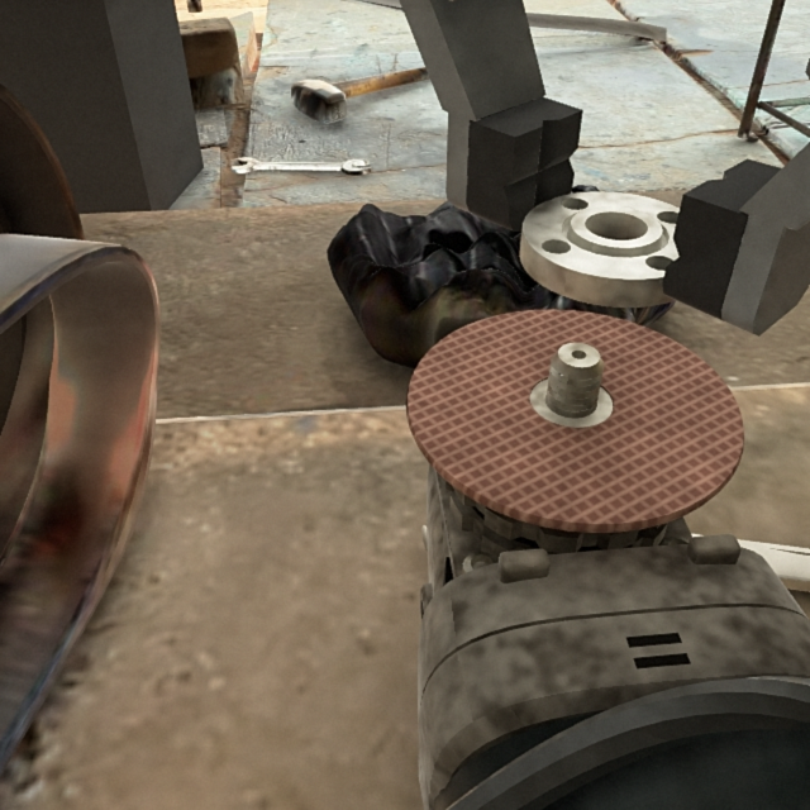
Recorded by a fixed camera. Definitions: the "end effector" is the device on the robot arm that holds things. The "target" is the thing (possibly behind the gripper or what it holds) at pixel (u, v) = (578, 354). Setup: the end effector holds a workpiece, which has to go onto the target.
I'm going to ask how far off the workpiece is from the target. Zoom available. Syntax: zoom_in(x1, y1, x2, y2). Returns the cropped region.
zoom_in(510, 140, 810, 440)
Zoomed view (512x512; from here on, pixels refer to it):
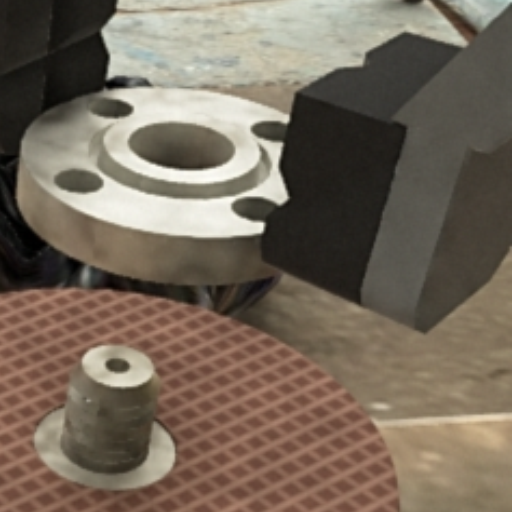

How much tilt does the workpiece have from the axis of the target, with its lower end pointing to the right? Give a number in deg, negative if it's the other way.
0

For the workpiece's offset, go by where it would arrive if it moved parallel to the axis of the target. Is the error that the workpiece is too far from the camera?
No

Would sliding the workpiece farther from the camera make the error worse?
No

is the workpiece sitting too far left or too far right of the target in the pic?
too far right

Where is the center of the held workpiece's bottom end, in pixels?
(171, 201)

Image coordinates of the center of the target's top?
(117, 365)

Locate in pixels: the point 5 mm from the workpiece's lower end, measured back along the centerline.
(179, 155)

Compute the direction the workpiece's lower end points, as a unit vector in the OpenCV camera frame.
[0.01, 0.77, 0.64]

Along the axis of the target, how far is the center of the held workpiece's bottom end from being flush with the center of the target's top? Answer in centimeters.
2.1 cm

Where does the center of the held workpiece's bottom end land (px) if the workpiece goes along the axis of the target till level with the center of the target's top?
(140, 373)

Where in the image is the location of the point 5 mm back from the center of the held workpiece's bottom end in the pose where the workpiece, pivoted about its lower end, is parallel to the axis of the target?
(179, 155)
